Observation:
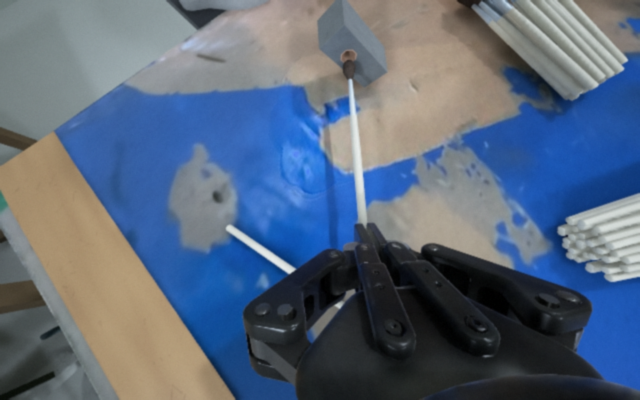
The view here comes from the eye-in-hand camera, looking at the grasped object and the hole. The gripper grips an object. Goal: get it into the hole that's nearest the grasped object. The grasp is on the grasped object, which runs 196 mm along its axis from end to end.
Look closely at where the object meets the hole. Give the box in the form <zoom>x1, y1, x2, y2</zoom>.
<zoom>290, 10, 390, 110</zoom>
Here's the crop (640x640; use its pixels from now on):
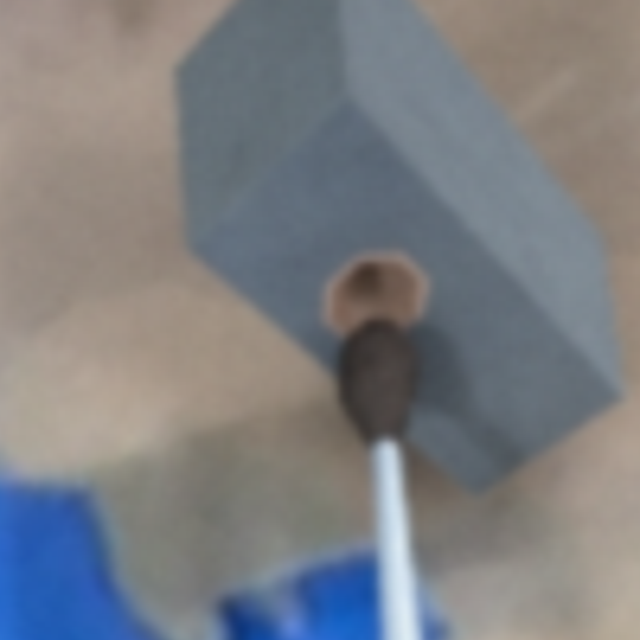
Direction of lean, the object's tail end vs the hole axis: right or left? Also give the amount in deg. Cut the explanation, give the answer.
0°
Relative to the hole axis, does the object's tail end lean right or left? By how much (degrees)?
0°
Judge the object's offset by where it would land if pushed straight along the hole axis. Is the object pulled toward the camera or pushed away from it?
pushed
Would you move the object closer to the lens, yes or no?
Yes
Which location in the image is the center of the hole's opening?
[374, 299]
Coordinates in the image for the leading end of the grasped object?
[374, 334]
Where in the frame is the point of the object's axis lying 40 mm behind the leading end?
[395, 569]
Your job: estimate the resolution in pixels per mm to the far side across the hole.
5.8
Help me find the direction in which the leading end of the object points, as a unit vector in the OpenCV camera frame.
[-0.05, -0.98, 0.21]
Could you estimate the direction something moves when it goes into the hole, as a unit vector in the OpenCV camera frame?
[-0.05, -0.98, 0.22]
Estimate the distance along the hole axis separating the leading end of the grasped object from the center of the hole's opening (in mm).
2.5 mm
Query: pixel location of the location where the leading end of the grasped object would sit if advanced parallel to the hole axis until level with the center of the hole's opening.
[373, 321]
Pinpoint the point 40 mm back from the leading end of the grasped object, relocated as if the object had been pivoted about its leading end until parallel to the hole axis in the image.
[397, 569]
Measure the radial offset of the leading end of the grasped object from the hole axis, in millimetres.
3.6 mm
